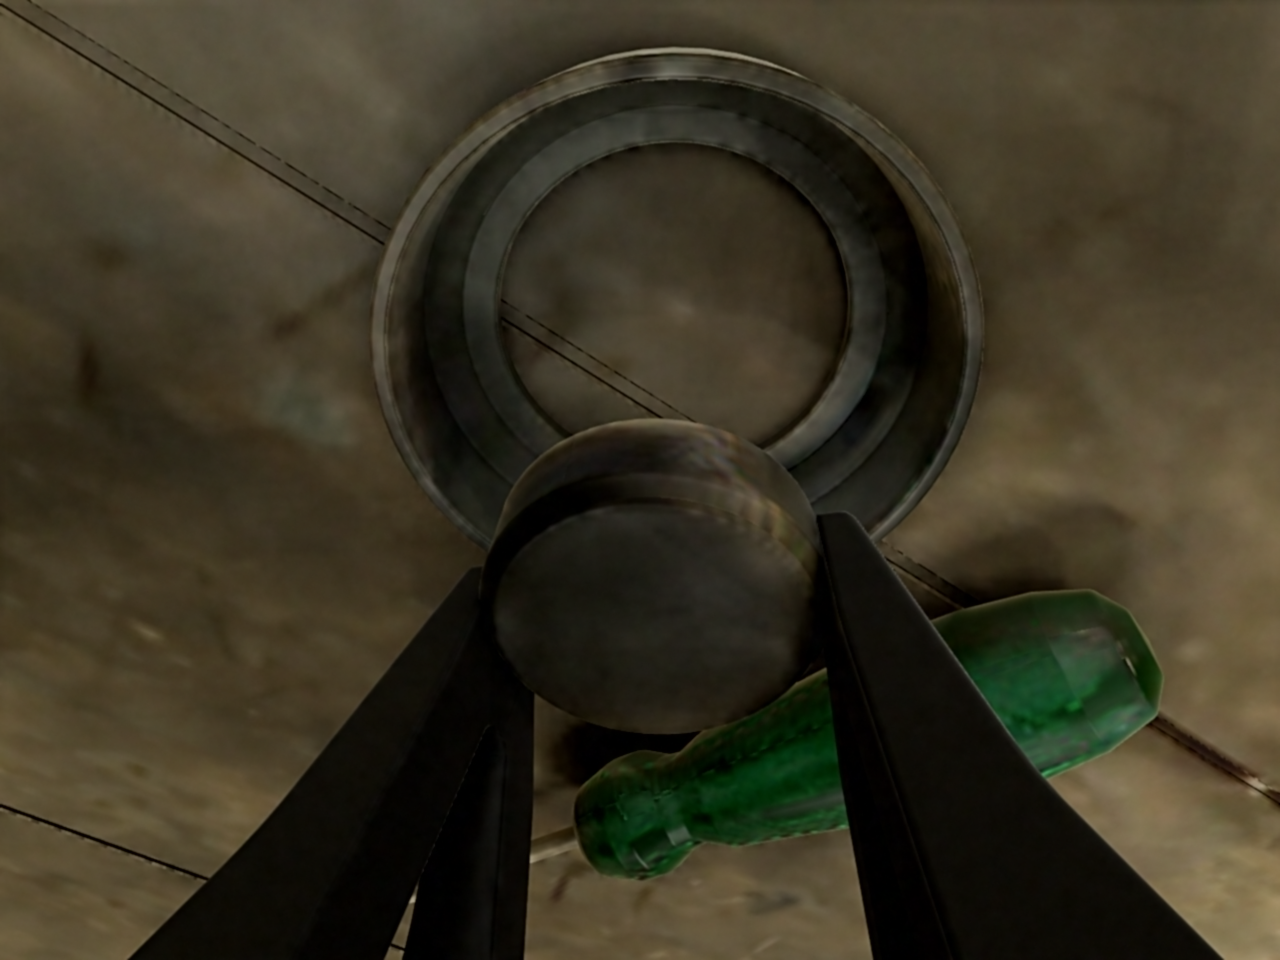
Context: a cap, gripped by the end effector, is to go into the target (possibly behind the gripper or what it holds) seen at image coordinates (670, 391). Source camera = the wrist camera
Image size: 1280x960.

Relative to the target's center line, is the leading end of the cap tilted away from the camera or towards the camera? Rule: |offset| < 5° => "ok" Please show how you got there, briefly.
Leading end at [657, 551]
10 mm back along its center line: [653, 623]
If it were straight, that would be at [655, 621]
The difference has a component of 1.9 px away from the camera
At about 8.12 px/mm, that's 1.9 / 8.12 = 0.2 mm
Its tail end leans asin(0.2 / 10) = 1° that way, so its leading end points towards the camera
=> ok

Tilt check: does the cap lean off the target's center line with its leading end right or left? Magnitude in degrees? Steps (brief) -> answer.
Leading end at [657, 551]
10 mm back along its center line: [653, 623]
If it were straight, that would be at [655, 621]
The difference has a component of 1.4 px left
At about 11.15 px/mm, that's 1.4 / 11.15 = 0.1 mm
Its tail end leans asin(0.1 / 10) = 1° that way, so its leading end points right
=> Right, 1°

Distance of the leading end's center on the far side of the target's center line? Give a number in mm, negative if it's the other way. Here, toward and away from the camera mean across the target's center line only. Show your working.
Leading end at [657, 551], target at [670, 391]
Gap along the axis ≈ 12.2 mm
Pushed straight in, it lands at [660, 481]
Its miss has a component of 90.5 px away from the camera
Scale that way ≈ 7.92 px/mm
Offset = 90.5 / 7.92 = 11.4 mm
=> 11.4

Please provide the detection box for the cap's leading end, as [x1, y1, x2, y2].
[499, 414, 818, 659]

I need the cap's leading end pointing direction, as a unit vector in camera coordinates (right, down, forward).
[0.05, -0.58, 0.81]

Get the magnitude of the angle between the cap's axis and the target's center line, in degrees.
2°
